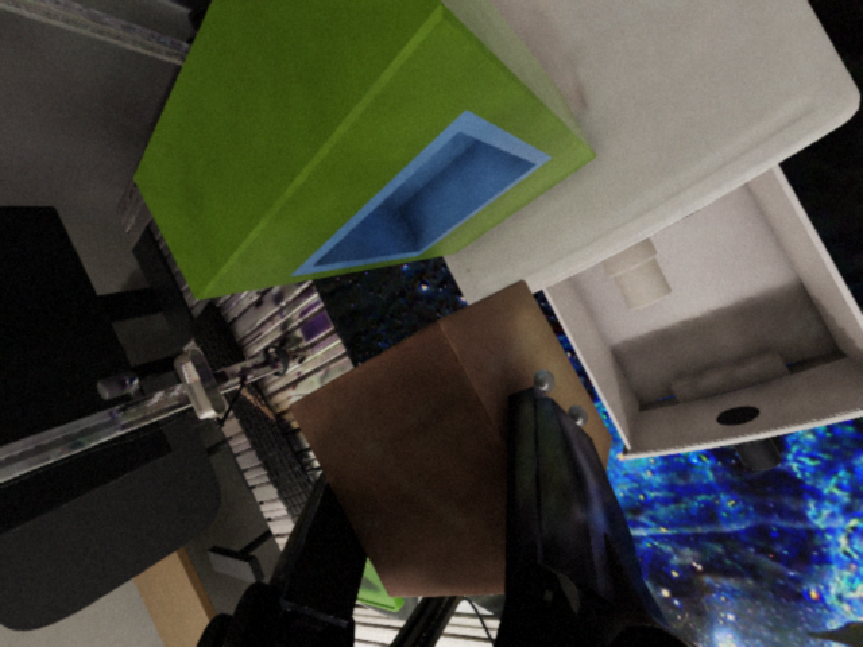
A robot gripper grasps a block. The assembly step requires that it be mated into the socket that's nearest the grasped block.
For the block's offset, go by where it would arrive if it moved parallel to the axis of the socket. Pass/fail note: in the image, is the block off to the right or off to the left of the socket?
Off to the left
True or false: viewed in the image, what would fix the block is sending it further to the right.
True
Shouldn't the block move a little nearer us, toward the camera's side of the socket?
No
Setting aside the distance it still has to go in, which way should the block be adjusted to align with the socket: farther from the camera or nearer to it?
Farther
